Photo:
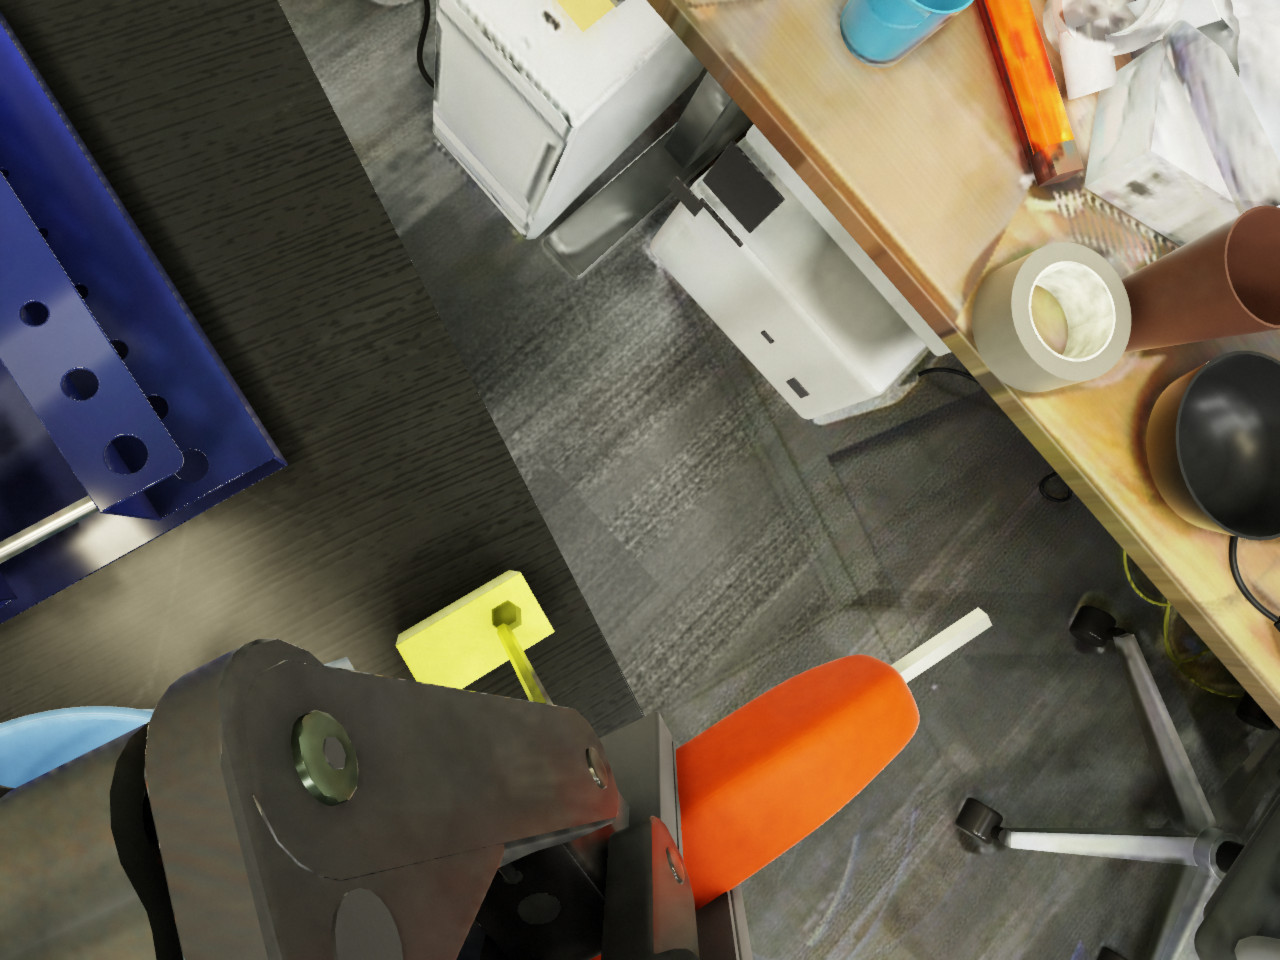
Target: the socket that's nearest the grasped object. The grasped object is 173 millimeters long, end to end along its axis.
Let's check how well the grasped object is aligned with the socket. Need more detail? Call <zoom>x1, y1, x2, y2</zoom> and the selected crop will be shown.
<zoom>430, 580, 540, 690</zoom>
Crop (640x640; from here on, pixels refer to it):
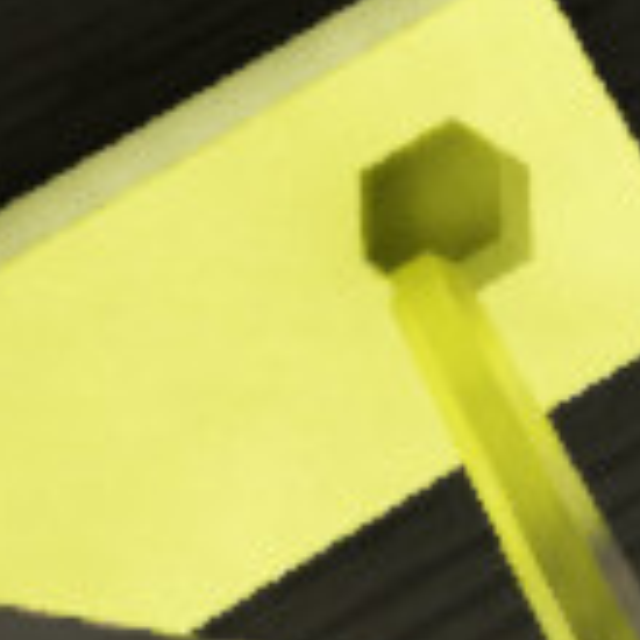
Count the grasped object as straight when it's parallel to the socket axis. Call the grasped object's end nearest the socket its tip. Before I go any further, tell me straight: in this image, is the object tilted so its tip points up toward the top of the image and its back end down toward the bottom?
Yes
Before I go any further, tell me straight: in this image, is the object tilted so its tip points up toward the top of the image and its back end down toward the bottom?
Yes
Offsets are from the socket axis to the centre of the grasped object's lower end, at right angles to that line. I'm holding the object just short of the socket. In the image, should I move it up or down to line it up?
up
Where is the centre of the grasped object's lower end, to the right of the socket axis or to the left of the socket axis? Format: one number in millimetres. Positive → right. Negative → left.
-1.2
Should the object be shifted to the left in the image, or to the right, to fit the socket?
It should be shifted to the right.
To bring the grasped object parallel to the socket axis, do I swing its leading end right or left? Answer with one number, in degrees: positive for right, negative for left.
4
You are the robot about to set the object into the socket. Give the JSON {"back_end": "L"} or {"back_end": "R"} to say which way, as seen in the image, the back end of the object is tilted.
{"back_end": "R"}
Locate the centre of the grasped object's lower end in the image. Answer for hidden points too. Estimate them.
[424, 289]
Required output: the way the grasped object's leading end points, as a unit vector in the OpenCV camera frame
[-0.31, -0.03, 0.95]
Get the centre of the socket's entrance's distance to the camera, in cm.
29.4 cm
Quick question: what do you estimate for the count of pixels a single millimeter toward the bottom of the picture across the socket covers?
17.7
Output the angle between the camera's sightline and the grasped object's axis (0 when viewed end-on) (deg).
14°
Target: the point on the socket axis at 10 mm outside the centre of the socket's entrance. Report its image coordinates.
[463, 228]
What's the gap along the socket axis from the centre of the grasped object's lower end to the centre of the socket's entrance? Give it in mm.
Unclear from nearly end-on: probably 0 to 12 mm. A side view would settle it.
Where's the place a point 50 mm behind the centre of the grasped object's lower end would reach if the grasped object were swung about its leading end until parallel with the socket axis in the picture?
[523, 377]
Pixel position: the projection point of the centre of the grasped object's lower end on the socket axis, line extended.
[447, 216]
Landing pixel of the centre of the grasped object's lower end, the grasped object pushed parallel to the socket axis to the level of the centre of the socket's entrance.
[423, 287]
